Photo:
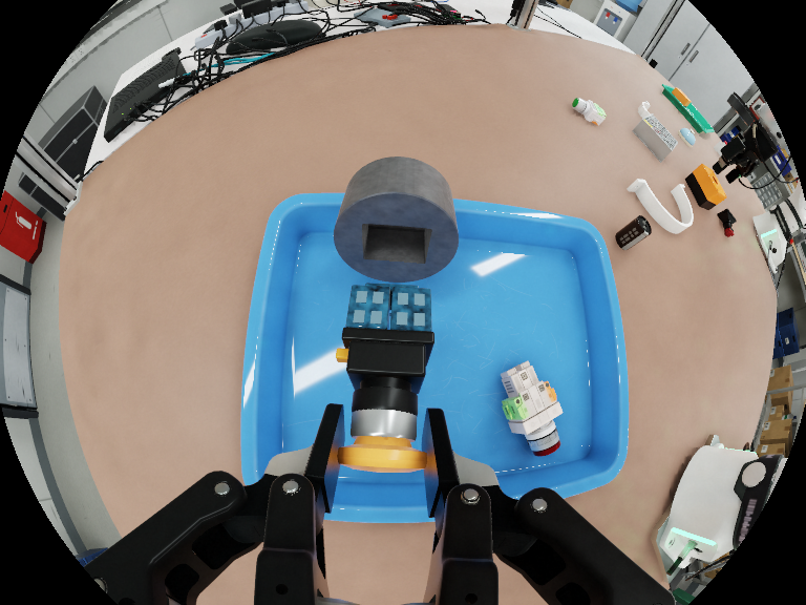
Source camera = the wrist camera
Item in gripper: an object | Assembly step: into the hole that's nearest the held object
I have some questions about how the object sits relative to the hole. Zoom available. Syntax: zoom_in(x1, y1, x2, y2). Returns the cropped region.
zoom_in(170, 150, 590, 570)
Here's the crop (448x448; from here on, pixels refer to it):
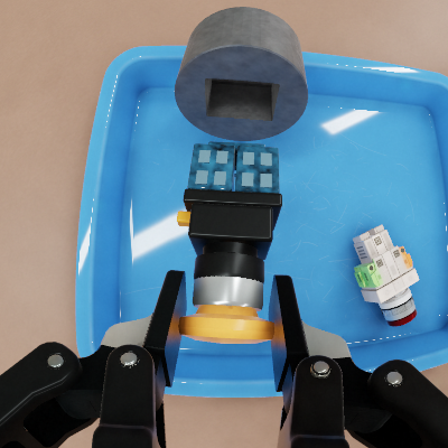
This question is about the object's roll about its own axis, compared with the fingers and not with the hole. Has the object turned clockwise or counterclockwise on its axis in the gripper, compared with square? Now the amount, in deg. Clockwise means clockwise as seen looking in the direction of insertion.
counterclockwise, 2 degrees
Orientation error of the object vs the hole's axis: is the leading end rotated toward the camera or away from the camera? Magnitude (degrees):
toward, 1 degree
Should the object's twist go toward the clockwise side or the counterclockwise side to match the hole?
clockwise
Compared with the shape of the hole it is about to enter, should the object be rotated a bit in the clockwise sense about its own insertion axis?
Yes
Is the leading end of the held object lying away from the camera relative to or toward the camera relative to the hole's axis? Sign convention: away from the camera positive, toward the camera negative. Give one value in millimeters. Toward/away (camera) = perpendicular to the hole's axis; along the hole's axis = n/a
-10.4
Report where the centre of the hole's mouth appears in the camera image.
(240, 100)
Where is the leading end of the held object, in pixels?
(236, 152)
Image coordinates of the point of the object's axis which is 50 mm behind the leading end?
(229, 263)
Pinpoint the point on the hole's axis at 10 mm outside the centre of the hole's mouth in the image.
(239, 113)
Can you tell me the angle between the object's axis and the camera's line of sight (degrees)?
55 degrees
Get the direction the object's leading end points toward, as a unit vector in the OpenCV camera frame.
[0.03, -0.84, 0.55]
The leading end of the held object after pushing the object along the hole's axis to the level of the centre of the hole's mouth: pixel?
(241, 87)
